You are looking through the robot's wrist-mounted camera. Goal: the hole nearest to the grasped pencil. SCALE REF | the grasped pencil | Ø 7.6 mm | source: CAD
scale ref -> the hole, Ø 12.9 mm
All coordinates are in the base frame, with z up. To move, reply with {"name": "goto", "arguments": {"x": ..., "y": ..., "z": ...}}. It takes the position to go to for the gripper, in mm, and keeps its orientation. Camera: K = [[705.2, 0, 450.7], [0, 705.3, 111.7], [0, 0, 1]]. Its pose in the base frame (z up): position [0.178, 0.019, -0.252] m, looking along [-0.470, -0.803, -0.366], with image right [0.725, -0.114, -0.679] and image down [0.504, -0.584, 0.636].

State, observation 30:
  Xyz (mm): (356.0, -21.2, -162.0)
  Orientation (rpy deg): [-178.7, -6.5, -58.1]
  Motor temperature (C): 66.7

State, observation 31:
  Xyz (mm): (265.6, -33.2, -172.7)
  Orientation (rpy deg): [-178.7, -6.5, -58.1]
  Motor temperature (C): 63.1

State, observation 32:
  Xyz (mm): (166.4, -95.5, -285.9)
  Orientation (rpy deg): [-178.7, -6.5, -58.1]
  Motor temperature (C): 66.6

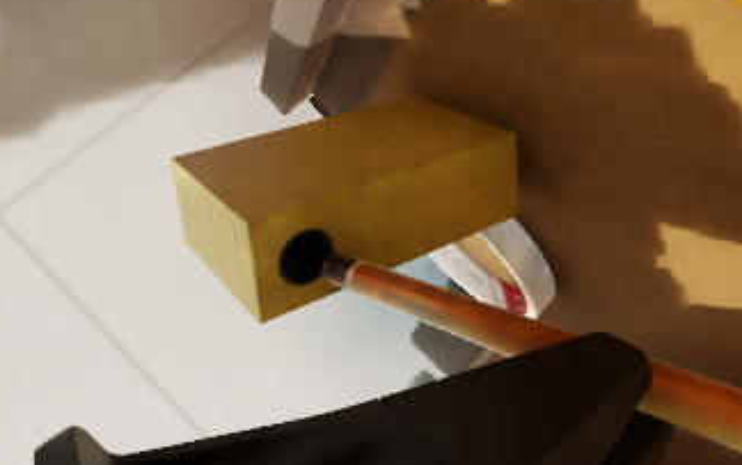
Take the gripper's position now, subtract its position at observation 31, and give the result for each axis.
(-99.2, -62.3, -113.2)
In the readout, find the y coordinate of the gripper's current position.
-95.5
